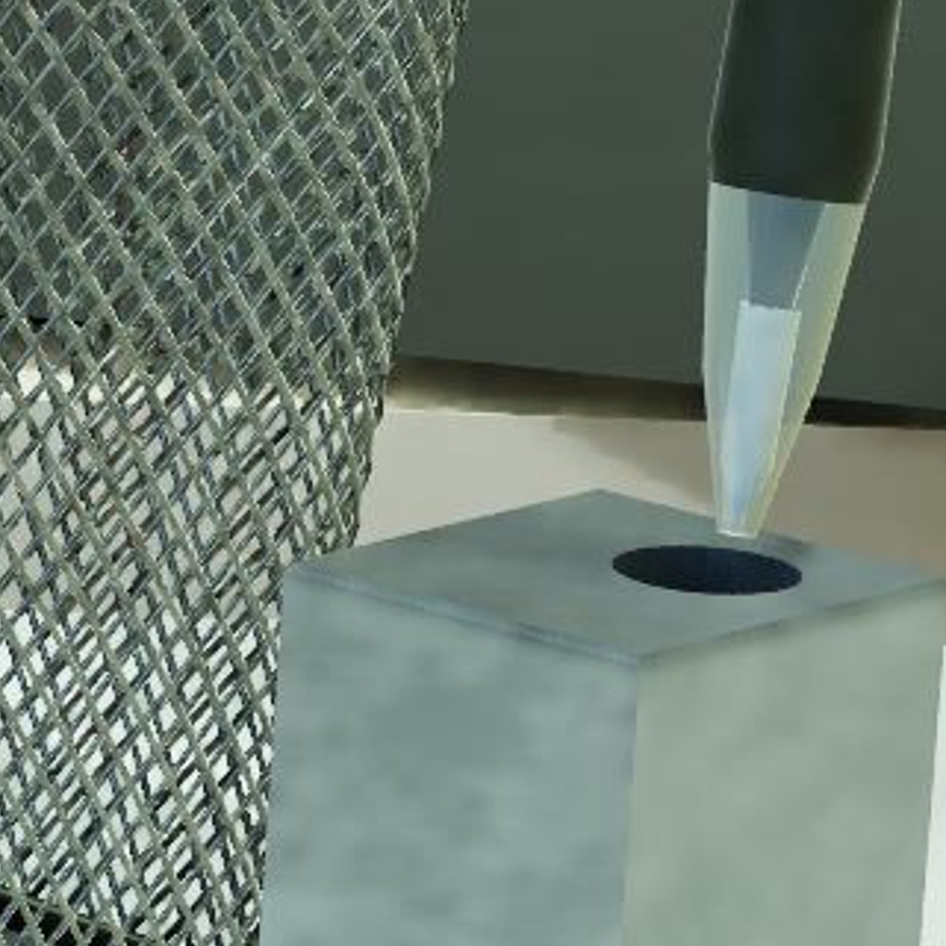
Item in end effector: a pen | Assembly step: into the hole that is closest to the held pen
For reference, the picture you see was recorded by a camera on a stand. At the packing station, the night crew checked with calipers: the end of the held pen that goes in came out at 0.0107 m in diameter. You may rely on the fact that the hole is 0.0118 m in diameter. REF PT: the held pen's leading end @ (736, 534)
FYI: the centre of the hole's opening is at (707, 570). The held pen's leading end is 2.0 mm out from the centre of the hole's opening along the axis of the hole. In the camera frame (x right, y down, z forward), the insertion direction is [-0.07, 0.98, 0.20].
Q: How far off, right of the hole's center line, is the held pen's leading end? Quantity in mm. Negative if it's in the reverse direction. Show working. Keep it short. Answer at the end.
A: Bottom at (736, 534), hole at (707, 570)
Gap along the axis ≈ 2.0 mm
Pushed straight in, it lands at (733, 565)
Its miss has a component of 26.4 px right
Scale that way ≈ 16.18 px/mm
Offset = 26.4 / 16.18 = 1.6 mm
So: 1.6
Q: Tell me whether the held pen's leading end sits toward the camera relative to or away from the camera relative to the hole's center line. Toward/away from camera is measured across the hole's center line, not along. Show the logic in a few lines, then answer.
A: Bottom at (736, 534), hole at (707, 570)
Gap along the axis ≈ 2.0 mm
Pushed straight in, it lands at (733, 565)
Its miss has a component of 7.0 px away from the camera
Scale that way ≈ 3.97 px/mm
Offset = 7.0 / 3.97 = 1.8 mm
So: Away
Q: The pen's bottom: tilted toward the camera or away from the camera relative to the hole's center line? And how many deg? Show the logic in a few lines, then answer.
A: If it were straight, the pen would be seen about 76° from end-on
It's seen about 85° from end-on
Its tail end leans 85 - 76 = 9° away from the camera, so its bottom points toward the camera
So: Toward, 9 degrees
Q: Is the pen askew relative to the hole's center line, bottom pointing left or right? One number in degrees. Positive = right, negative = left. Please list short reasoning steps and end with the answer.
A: Bottom at (736, 534)
20 mm back along its center line: (784, 215)
If it were straight, that would be at (759, 219)
The difference has a component of 24.6 px right
At about 16.22 px/mm, that's 24.6 / 16.22 = 1.5 mm
Its tail end leans asin(1.5 / 20) = 4° that way, so its bottom points left
So: -4
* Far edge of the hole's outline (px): (708, 546)
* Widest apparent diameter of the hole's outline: 193 px
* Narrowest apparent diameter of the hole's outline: 47 px
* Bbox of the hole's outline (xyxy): [610, 545, 803, 594]
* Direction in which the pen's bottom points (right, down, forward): [-0.15, 0.99, 0.05]
